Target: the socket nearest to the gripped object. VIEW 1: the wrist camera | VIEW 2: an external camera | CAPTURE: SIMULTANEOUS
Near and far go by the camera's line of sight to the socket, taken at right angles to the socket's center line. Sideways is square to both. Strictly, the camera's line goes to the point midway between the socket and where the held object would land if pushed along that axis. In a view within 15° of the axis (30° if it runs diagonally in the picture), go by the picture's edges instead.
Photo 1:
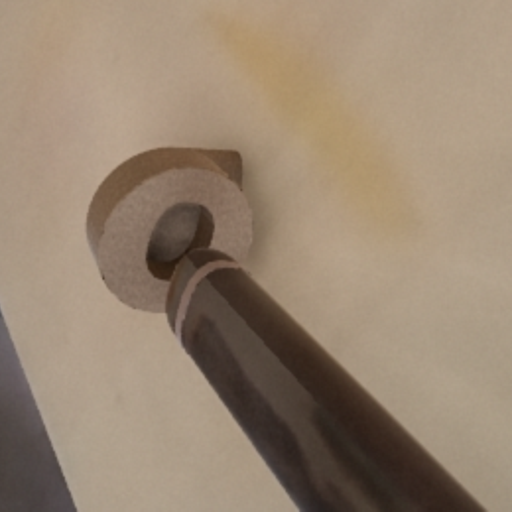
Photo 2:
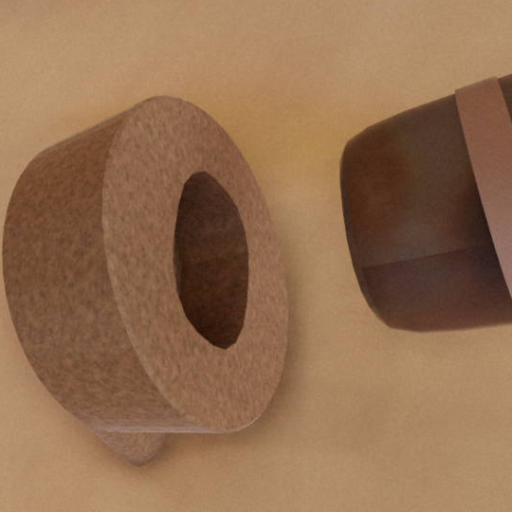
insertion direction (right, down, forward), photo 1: [-0.48, -0.28, 0.83]
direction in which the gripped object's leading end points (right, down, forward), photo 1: [-0.52, -0.23, 0.82]

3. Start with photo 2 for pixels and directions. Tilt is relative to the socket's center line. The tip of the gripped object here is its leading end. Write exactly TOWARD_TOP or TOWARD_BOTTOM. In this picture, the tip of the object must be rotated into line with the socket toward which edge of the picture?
TOWARD_TOP

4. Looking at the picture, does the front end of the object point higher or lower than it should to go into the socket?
lower
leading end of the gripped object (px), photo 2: [364, 233]
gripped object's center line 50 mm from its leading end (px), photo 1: [265, 368]
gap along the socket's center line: 26 mm
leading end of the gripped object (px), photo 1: [195, 285]

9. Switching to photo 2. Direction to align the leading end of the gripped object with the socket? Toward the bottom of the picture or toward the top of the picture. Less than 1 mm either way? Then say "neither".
up
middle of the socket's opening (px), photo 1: [180, 242]
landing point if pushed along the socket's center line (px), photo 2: [205, 267]
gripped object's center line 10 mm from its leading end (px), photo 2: [445, 214]
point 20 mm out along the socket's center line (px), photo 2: [328, 231]

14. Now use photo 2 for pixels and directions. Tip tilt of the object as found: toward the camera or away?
As found, the tip is tilted 3° toward the camera.
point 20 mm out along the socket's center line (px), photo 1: [199, 267]
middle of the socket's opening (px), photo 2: [214, 257]

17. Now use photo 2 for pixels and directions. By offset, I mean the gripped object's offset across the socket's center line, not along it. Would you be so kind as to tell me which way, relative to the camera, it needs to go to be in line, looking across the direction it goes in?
Away from the camera

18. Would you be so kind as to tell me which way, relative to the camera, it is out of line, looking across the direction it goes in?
Toward the camera
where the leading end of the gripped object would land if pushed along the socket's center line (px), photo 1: [172, 250]

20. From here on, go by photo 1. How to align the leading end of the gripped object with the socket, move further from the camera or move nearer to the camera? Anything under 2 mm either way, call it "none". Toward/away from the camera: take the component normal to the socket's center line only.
none

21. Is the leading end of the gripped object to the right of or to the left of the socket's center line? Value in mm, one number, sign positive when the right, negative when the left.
-4
